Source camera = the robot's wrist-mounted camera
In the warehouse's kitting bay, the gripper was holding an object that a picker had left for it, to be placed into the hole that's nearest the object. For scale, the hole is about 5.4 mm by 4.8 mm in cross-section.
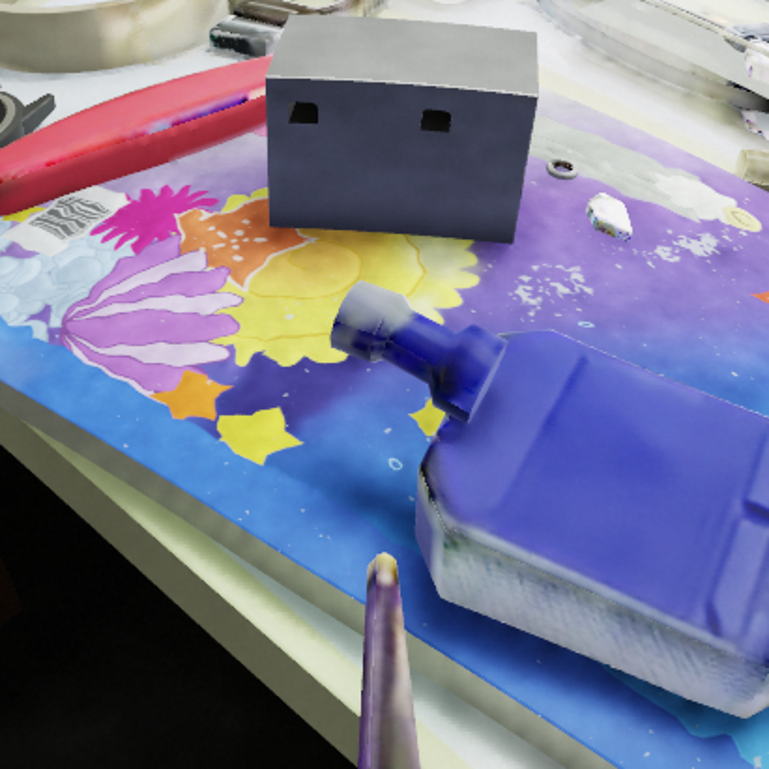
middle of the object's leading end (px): (382,556)
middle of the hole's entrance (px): (435,120)
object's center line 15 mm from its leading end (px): (388,681)
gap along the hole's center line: 111.1 mm

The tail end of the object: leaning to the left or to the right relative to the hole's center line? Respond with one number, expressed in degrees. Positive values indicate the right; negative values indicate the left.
7

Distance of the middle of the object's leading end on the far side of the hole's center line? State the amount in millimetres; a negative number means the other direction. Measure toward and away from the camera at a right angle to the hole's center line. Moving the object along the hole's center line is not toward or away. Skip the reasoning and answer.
-6.8

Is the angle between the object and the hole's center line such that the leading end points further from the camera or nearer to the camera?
nearer

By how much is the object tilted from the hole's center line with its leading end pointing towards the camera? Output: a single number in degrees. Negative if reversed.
13

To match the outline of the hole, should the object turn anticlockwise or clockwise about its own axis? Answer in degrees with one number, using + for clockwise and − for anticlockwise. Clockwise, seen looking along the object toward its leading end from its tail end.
-19

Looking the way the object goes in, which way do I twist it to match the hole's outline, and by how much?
Counterclockwise, 19°
